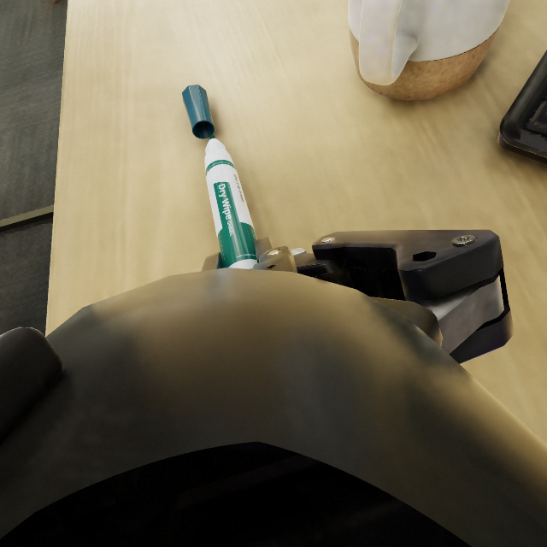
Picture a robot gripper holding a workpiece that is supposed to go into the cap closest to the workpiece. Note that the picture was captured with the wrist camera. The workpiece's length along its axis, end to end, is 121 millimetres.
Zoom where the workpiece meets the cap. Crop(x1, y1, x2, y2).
crop(160, 90, 260, 190)
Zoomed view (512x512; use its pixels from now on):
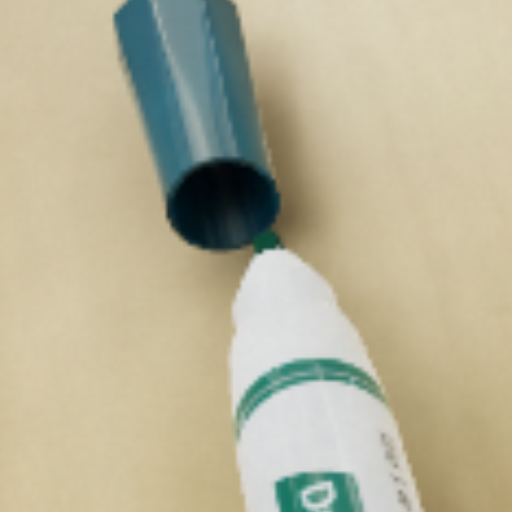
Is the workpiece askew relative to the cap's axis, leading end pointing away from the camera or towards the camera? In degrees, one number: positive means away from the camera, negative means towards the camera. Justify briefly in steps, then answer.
If it were straight, the workpiece would be seen about 41° from end-on
It's seen about 32° from end-on
Its back end leans 41 - 32 = 9° towards the camera, so its leading end points away from the camera
Answer: +9
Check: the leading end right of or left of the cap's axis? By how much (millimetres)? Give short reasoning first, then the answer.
Leading end at (269, 244), cap at (223, 205)
Gap along the axis ≈ 10.4 mm
Pushed straight in, it lands at (254, 187)
Its miss has a component of 34.3 px right
Scale that way ≈ 8.01 px/mm
Offset = 34.3 / 8.01 = 4.3 mm
Answer: Right, 4.3 mm
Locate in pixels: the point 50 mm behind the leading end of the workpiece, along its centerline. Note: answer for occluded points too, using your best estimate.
(333, 502)
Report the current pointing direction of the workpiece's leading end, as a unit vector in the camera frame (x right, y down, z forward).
[-0.23, -0.77, 0.60]
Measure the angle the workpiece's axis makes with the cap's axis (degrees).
9°
